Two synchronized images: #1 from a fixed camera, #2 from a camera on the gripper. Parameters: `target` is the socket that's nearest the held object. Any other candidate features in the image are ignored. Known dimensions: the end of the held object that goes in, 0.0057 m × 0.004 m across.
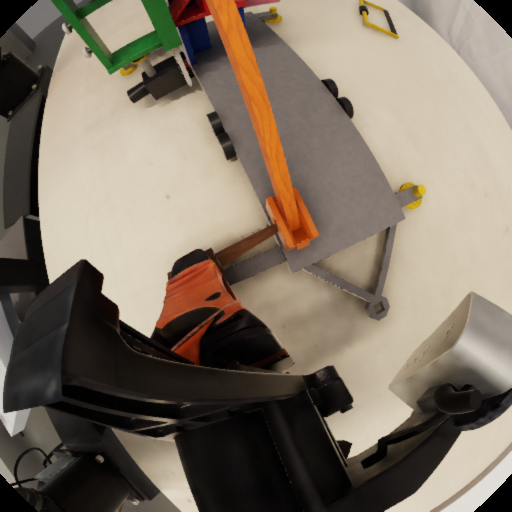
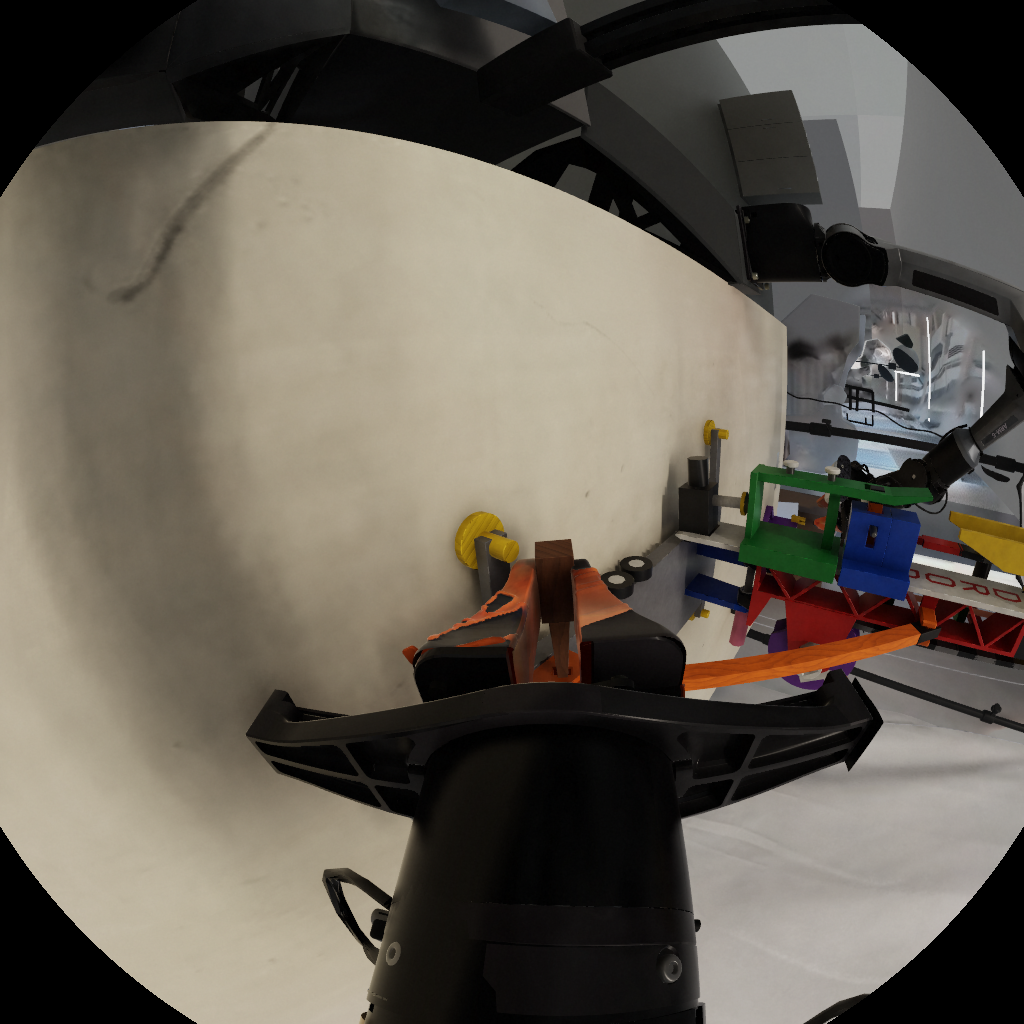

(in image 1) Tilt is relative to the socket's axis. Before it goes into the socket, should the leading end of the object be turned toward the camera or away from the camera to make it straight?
toward
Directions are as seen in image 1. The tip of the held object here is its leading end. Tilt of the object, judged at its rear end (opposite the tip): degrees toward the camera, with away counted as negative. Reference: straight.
5°
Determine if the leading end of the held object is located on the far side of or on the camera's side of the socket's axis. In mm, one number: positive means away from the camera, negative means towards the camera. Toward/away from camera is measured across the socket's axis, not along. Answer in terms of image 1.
-3
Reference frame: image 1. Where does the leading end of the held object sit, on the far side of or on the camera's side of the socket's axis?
camera's side
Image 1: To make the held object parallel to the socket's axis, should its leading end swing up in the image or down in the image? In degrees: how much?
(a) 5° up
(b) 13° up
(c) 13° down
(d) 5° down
d
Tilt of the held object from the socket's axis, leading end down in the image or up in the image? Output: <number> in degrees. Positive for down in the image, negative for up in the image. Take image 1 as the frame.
-5
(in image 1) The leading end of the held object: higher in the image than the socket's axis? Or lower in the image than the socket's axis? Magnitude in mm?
3 mm lower
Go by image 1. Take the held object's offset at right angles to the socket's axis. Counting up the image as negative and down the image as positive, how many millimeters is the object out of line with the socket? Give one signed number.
+3 mm
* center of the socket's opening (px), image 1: [275, 223]
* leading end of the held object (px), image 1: [276, 227]
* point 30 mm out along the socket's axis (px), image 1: [231, 243]
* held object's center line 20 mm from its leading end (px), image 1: [247, 243]
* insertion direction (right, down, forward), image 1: [0.91, -0.42, -0.02]
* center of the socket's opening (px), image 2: [562, 671]
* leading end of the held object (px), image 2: [562, 674]
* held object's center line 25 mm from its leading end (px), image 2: [560, 638]
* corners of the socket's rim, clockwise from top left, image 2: [553, 667], [571, 667], [571, 674], [552, 674]
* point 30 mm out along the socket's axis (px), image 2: [559, 621]
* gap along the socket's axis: 1 mm
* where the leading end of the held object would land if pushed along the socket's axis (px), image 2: [562, 676]
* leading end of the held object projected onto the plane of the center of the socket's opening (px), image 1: [278, 227]
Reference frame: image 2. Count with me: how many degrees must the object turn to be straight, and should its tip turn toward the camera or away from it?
7 degrees, toward the camera.
